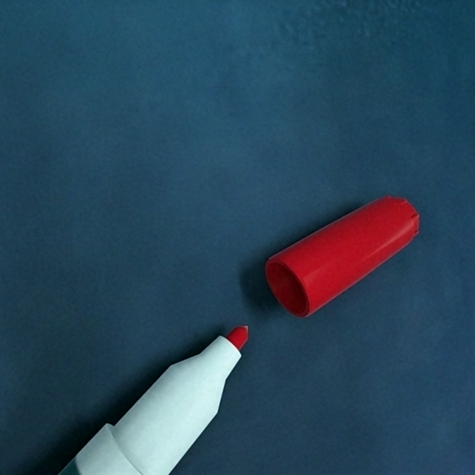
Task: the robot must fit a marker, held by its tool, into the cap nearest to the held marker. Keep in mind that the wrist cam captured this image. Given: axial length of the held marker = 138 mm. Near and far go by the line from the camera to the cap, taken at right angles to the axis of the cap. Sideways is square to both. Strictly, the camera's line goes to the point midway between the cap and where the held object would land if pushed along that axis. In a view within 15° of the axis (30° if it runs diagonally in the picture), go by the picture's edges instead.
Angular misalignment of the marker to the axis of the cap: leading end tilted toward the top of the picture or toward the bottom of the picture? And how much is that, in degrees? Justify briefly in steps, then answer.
Leading end at [247, 325]
30 mm back along its center line: [153, 435]
If it were straight, that would be at [130, 402]
The difference has a component of 41.0 px toward the bottom of the picture
At about 5.16 px/mm, that's 41.0 / 5.16 = 7.9 mm
Its tail end leans asin(7.9 / 30) = 15° that way, so its leading end points toward the top of the picture
=> 15° up
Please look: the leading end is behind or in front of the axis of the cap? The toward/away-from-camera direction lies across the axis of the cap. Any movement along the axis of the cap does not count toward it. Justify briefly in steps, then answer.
Leading end at [247, 325], cap at [285, 288]
Gap along the axis ≈ 12.3 mm
Pushed straight in, it lands at [286, 300]
Its miss has a component of 6.5 px away from the viewer
Scale that way ≈ 1.72 px/mm
Offset = 6.5 / 1.72 = 3.8 mm
=> behind
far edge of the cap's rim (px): [276, 294]
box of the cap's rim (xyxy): [267, 262, 306, 313]
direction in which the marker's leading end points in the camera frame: [0.65, -0.62, 0.44]
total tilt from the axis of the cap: 15°
